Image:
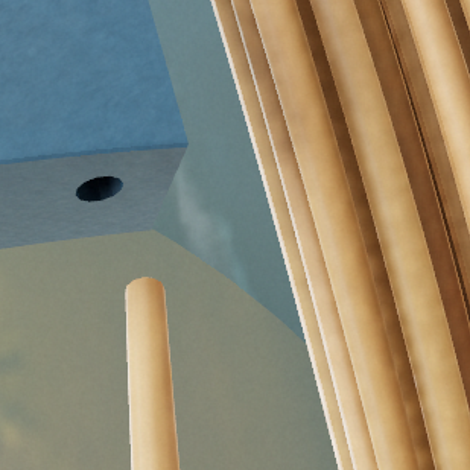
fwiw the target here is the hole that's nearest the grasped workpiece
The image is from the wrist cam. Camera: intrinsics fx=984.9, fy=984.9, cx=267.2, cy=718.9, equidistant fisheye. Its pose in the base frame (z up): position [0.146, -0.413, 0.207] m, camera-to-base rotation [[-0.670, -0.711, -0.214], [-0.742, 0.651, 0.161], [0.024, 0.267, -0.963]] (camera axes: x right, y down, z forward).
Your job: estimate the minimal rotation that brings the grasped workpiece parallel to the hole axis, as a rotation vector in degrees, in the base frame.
[-7, -16, 7]
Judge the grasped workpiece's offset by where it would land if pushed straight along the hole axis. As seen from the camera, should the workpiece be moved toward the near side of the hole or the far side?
near
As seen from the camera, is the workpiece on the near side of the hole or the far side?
far
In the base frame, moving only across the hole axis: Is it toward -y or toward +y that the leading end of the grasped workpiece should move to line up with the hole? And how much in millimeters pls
2.0 mm +y
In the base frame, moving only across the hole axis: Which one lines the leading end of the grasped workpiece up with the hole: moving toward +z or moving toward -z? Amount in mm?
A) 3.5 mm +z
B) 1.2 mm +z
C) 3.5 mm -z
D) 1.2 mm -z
A
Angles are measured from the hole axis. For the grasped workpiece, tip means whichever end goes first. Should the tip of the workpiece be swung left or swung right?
It should be swung left.
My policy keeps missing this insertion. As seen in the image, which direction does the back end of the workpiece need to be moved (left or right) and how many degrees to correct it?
Right, 8 degrees
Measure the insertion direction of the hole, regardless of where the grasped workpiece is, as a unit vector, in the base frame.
[0.86, -0.46, -0.23]
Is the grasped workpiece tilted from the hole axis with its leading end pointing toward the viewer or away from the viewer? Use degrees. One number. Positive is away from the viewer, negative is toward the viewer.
+17
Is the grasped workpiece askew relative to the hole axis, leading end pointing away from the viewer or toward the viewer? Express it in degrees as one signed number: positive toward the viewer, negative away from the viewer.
-17
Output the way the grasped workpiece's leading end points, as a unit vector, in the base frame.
[0.70, -0.51, -0.51]
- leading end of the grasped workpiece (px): (144, 285)
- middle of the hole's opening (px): (99, 189)
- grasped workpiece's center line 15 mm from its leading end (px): (149, 374)
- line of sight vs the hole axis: 60 degrees
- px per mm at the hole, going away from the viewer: 3.6
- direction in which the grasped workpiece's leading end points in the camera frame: [-0.10, -0.96, 0.26]
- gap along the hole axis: 14.7 mm
